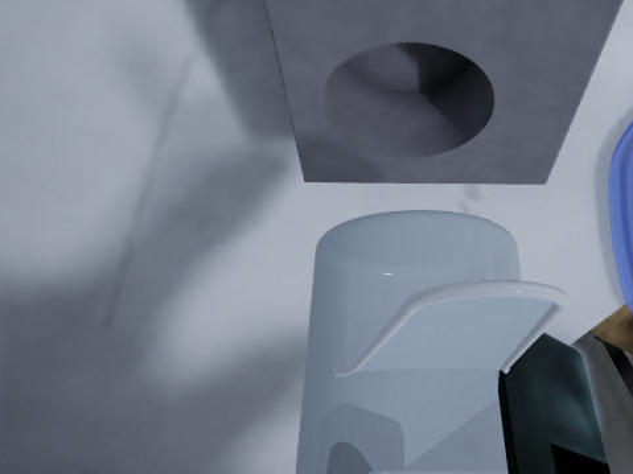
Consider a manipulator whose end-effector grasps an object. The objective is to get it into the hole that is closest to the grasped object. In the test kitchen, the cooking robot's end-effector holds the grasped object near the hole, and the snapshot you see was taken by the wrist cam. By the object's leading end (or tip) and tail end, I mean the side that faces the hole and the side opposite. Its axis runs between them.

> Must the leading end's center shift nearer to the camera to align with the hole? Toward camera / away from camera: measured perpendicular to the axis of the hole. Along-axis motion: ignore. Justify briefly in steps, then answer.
Leading end at [416, 241], hole at [408, 107]
Gap along the axis ≈ 42.2 mm
Pushed straight in, it lands at [414, 103]
Its miss has a component of 3.6 px nearer to the camera
Scale that way ≈ 2.41 px/mm
Offset = 3.6 / 2.41 = 1.5 mm
=> no
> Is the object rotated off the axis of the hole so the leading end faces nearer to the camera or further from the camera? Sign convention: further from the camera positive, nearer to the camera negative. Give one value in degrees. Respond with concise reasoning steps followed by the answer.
If it were straight, the object would be seen about 63° from end-on
It's seen about 72° from end-on
Its tail end leans 72 - 63 = 9° further from the camera, so its leading end points nearer to the camera
=> -9
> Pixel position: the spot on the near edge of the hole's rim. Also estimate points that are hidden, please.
[407, 42]
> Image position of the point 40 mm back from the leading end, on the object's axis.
[419, 437]
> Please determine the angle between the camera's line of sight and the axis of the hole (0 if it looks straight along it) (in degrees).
49 deg
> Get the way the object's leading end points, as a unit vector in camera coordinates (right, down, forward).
[-0.02, -0.89, 0.45]
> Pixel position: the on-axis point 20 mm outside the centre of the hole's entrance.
[409, 166]
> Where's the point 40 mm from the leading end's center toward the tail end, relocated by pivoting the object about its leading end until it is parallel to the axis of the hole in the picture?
[419, 434]
